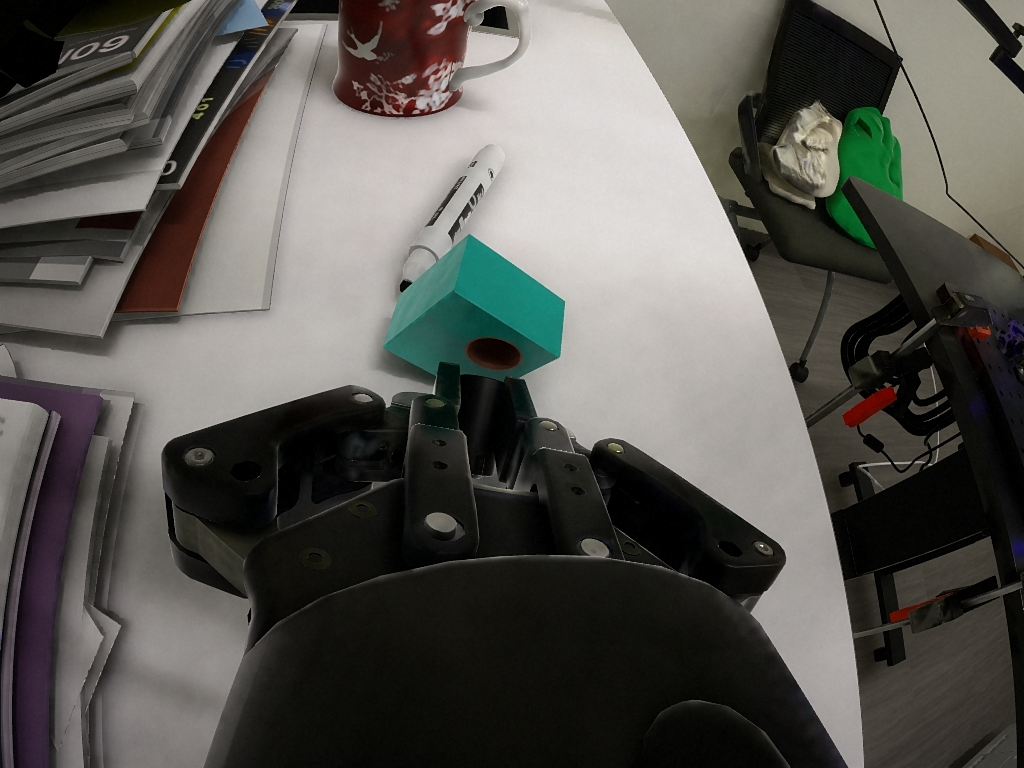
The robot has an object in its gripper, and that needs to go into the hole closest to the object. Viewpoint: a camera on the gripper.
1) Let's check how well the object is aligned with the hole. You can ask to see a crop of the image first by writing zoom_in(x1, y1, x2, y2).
zoom_in(390, 330, 560, 500)
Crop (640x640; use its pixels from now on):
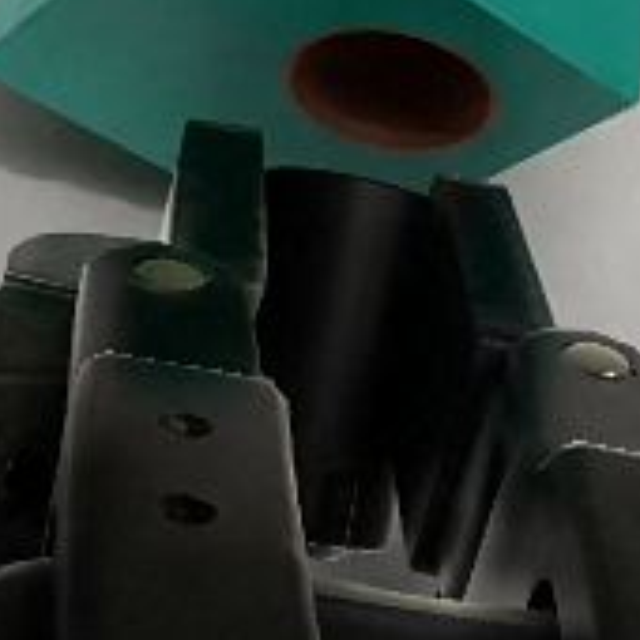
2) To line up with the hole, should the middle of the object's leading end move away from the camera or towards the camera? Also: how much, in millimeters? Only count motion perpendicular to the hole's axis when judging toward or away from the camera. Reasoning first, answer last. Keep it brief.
Leading end at (351, 186), hole at (390, 92)
Gap along the axis ≈ 7.8 mm
Pushed straight in, it lands at (364, 115)
Its miss has a component of 27.4 px away from the camera
Scale that way ≈ 5.96 px/mm
Offset = 27.4 / 5.96 = 4.6 mm
=> Towards, 4.6 mm
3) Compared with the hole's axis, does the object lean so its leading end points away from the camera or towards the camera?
Towards
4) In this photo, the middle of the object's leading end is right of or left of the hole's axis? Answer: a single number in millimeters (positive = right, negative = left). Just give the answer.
-1.9
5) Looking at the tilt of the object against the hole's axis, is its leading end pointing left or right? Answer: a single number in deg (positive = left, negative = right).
0
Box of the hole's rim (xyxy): [289, 31, 491, 148]
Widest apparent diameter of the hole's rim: 205 px
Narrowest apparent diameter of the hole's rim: 113 px
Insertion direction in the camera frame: [0.13, -0.85, 0.51]
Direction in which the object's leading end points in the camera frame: [0.18, -0.97, 0.14]
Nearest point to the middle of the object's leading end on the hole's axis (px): (377, 163)
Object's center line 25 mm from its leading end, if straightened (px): (306, 434)
